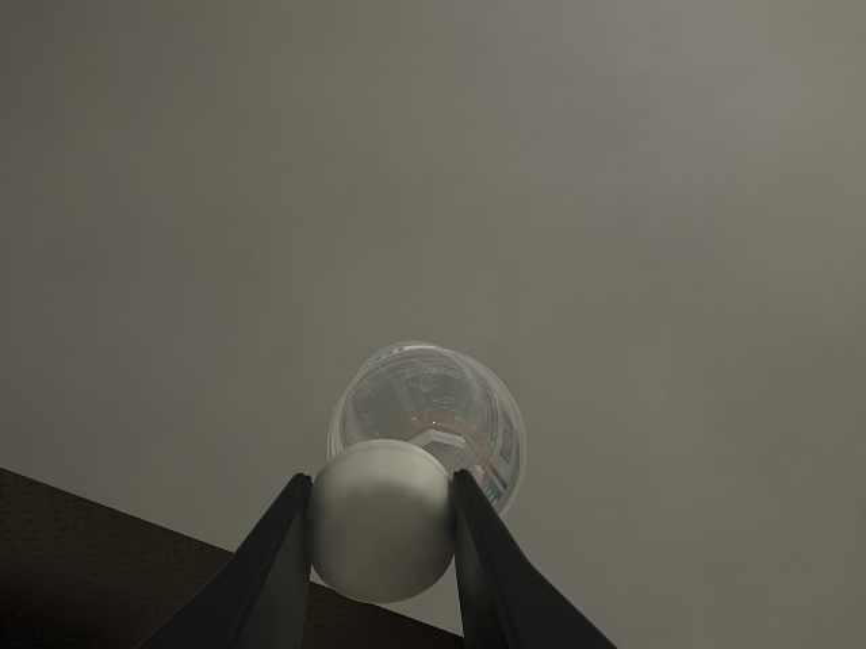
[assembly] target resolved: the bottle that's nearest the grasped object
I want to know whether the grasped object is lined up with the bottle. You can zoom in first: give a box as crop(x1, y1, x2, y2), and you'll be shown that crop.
crop(240, 300, 560, 620)
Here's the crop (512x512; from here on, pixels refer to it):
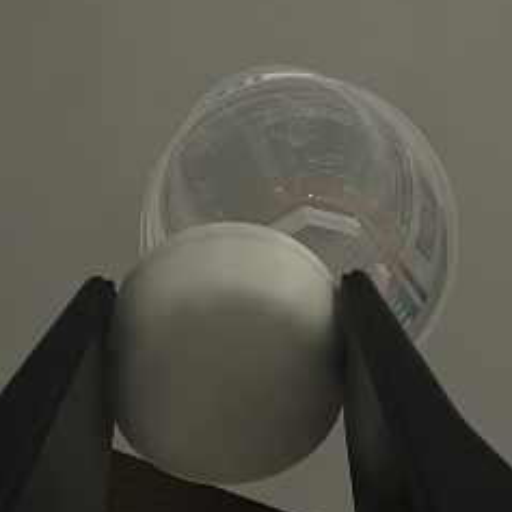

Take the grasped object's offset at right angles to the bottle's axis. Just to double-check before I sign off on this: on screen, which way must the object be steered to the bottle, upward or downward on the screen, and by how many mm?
Downward, 4.0 mm

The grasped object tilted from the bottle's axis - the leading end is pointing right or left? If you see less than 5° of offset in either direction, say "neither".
neither

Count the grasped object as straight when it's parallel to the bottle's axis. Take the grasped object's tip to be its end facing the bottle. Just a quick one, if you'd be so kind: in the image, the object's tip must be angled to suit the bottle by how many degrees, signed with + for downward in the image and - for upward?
+17°

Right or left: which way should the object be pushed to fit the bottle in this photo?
It should be pushed to the right.

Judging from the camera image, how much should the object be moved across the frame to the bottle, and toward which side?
13.8 mm toward the right
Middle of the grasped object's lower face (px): (228, 328)
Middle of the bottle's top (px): (318, 288)
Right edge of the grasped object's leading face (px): (345, 326)
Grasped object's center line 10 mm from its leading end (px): (227, 376)
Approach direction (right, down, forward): [-0.07, 0.01, 1.00]

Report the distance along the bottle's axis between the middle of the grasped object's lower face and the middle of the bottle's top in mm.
Unclear when looking along the axis: roughly 33 to 51 mm. A look from the side would settle it.
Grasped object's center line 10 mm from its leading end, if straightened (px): (228, 351)
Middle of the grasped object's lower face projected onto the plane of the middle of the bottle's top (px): (230, 264)
